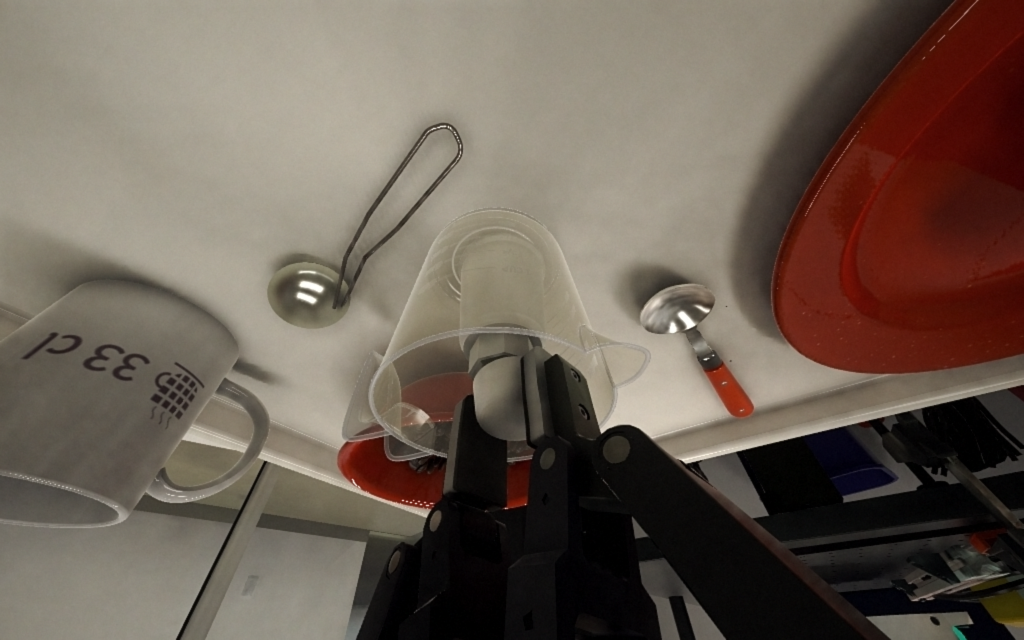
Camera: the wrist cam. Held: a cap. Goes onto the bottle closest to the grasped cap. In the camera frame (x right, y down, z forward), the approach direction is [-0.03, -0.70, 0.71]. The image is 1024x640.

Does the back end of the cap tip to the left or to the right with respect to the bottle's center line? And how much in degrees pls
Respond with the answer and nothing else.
Right, 1 degree

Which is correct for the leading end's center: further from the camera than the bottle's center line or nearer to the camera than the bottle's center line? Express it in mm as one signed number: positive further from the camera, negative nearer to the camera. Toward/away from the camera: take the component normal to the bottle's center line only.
+4

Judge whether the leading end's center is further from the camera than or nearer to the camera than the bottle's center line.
Further

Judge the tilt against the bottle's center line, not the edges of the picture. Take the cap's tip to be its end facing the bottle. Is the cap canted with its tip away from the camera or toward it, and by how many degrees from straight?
Tip away from the camera, 7°
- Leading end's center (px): (514, 386)
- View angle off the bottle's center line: 54 degrees
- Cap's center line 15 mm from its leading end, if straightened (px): (516, 422)
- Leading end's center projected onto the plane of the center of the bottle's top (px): (514, 380)
